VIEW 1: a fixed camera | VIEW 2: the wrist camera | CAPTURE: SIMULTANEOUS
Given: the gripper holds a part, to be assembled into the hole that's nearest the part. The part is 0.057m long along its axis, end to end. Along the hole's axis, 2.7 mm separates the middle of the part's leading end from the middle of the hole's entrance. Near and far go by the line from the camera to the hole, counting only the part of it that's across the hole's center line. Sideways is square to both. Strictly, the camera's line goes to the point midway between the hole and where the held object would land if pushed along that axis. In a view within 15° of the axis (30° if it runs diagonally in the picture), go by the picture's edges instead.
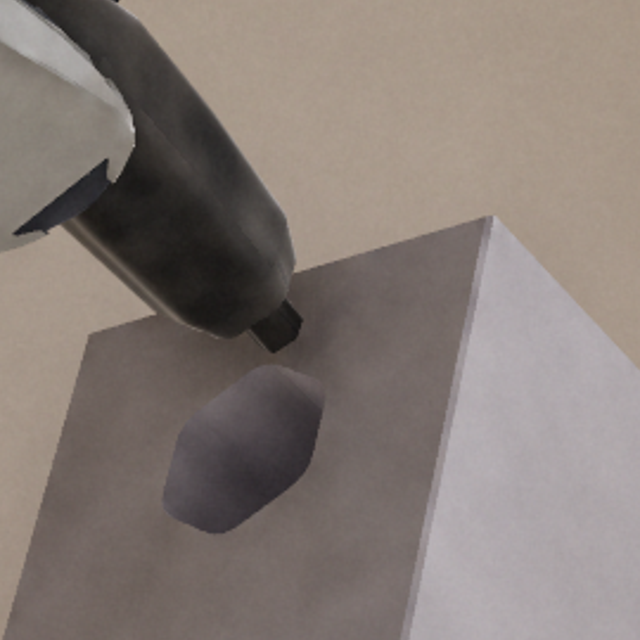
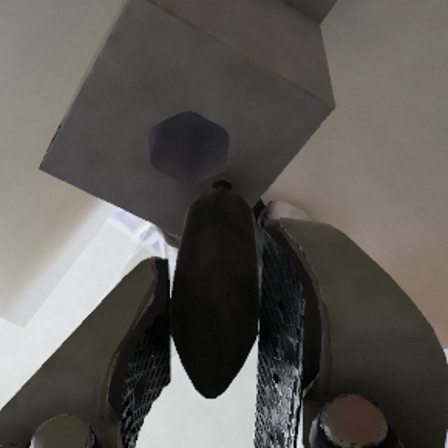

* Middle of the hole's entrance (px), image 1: (243, 447)
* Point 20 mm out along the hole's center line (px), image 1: (123, 338)
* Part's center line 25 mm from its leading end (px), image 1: (145, 178)
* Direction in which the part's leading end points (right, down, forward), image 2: [0.05, -0.64, 0.76]
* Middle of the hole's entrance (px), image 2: (189, 149)
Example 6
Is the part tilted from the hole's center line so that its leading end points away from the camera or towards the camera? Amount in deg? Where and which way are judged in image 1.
Away, 1°
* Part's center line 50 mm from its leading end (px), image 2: (211, 361)
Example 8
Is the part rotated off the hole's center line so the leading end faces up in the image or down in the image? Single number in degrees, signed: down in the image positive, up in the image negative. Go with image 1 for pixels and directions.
4
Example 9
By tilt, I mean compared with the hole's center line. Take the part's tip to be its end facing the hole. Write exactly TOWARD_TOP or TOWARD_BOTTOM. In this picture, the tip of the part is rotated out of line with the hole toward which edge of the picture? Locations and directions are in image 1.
TOWARD_BOTTOM
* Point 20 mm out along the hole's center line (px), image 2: (181, 199)
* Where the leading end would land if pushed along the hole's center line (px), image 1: (295, 346)
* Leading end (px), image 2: (221, 188)
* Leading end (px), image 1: (280, 331)
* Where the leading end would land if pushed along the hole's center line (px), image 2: (222, 182)
